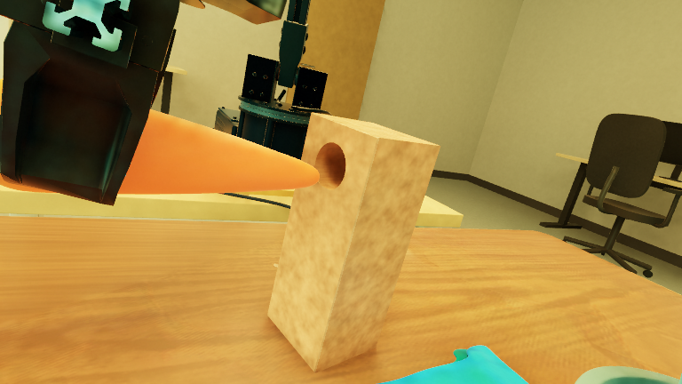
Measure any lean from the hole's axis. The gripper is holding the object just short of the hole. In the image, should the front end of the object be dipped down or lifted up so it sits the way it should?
up
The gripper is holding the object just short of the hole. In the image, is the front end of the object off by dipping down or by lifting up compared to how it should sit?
down
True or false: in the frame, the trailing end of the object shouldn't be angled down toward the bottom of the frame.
False
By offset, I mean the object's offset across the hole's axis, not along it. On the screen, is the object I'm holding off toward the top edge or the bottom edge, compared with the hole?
bottom
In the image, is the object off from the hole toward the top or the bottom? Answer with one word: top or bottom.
bottom
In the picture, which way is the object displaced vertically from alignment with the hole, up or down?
Down
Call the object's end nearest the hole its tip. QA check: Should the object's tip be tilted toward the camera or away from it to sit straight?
The tip should be tilted 13° away from the camera.
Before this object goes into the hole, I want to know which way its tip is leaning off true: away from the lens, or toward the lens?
Toward the lens
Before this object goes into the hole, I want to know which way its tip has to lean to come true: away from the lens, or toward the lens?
Away from the lens
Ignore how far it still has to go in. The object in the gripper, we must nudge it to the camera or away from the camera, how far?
Away from the camera, 3.4 mm.
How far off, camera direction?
3.4 mm too close to the camera.
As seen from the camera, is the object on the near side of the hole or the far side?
near
